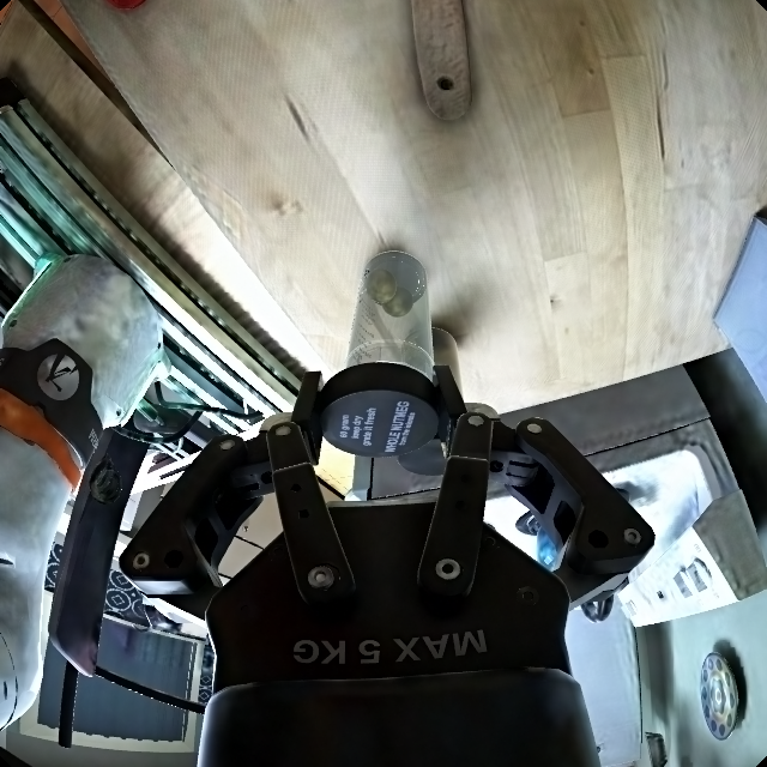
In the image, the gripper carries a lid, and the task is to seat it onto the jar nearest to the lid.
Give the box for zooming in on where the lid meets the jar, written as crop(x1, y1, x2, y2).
crop(260, 280, 470, 490)
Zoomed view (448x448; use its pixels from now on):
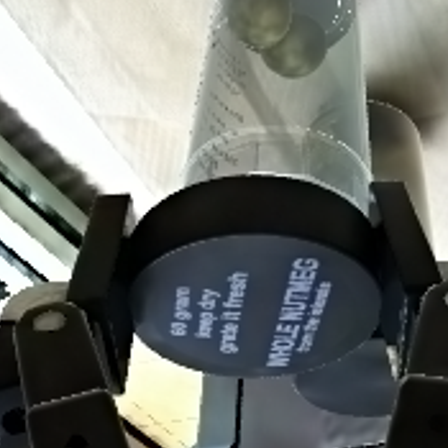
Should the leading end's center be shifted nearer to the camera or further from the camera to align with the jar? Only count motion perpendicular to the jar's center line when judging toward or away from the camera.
Further
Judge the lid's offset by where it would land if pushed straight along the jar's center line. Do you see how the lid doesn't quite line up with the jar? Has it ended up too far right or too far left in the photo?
It's ended up too far left.
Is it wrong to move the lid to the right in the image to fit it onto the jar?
No
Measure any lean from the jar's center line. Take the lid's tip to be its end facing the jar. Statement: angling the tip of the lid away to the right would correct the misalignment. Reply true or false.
true
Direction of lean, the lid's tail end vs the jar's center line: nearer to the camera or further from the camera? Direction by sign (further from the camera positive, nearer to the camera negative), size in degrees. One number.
0.8
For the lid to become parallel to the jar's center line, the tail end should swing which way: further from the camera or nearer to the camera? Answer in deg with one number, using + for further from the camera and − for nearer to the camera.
-0.8
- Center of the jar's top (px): [275, 240]
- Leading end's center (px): [253, 260]
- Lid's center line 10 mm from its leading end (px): [254, 301]
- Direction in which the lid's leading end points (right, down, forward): [-0.03, -0.76, 0.65]
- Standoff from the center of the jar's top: 16.4 mm
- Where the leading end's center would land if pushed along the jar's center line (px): [257, 199]
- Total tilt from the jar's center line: 3.8 deg
